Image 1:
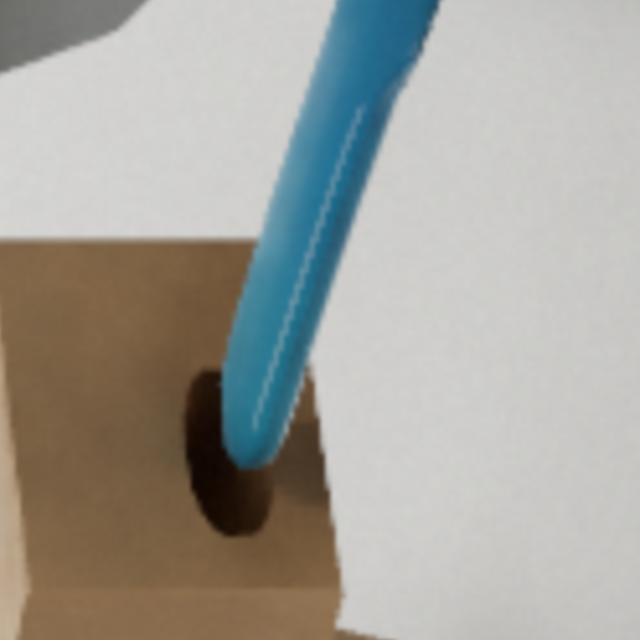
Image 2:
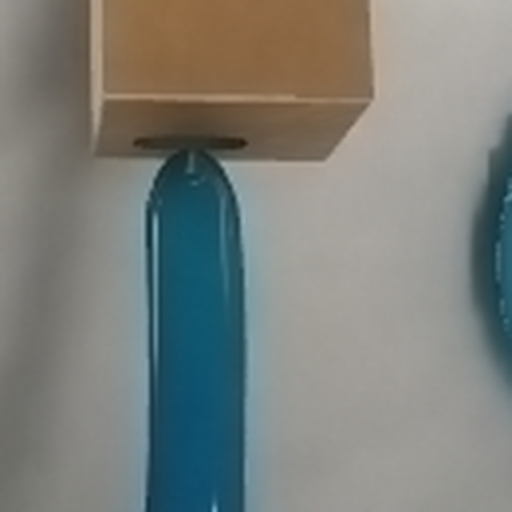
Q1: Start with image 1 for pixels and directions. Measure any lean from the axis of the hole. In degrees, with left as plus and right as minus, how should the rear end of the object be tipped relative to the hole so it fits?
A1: +3.6°
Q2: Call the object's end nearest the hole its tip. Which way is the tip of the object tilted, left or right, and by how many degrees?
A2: Left, 3.6 degrees
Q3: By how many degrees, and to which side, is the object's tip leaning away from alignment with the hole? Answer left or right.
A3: 3.6 degrees, left
